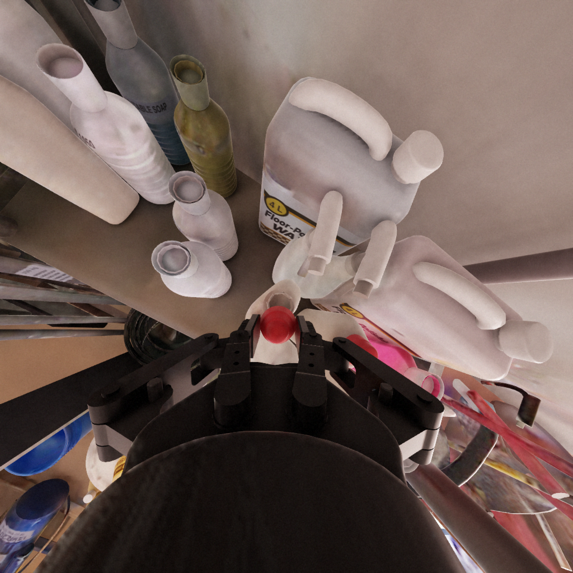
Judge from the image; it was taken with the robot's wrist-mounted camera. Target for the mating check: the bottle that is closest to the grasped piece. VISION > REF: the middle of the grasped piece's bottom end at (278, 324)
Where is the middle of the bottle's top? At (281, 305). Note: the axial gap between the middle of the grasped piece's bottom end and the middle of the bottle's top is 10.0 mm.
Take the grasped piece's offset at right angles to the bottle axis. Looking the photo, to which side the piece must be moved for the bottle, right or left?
Right
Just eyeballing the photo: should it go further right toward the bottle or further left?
It should go further right.
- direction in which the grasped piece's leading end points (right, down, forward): [-0.02, 0.02, 1.00]
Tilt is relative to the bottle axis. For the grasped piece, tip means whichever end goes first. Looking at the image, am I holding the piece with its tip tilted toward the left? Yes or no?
No
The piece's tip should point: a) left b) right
a
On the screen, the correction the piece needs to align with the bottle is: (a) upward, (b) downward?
(a) upward
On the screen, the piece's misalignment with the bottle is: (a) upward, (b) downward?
(b) downward
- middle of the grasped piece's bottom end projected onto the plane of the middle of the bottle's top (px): (276, 322)
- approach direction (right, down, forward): [-0.20, 0.08, 0.98]
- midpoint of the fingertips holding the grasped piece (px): (277, 327)
